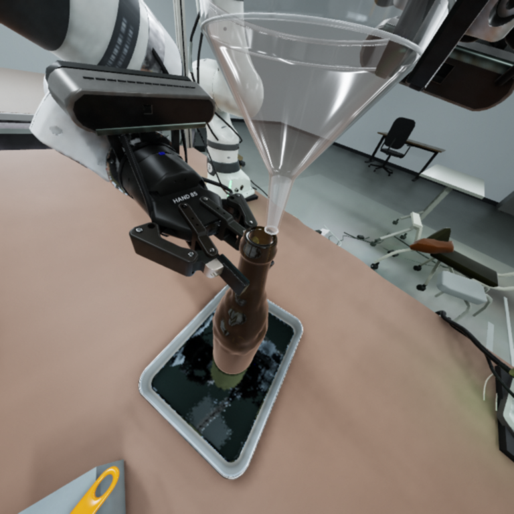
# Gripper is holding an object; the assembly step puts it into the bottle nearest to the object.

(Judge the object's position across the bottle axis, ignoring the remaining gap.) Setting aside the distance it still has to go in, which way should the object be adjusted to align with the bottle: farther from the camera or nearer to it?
Nearer
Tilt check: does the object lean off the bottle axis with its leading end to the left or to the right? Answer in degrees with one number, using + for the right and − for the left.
4.0
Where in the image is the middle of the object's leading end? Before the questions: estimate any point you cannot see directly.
(271, 230)
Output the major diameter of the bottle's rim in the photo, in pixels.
24 px
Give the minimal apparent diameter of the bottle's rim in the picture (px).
15 px
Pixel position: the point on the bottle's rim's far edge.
(263, 229)
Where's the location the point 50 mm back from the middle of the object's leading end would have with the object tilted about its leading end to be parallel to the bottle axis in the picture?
(288, 169)
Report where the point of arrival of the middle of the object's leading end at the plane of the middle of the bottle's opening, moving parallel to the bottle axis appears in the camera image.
(270, 233)
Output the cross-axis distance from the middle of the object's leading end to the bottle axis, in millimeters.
10.4 mm
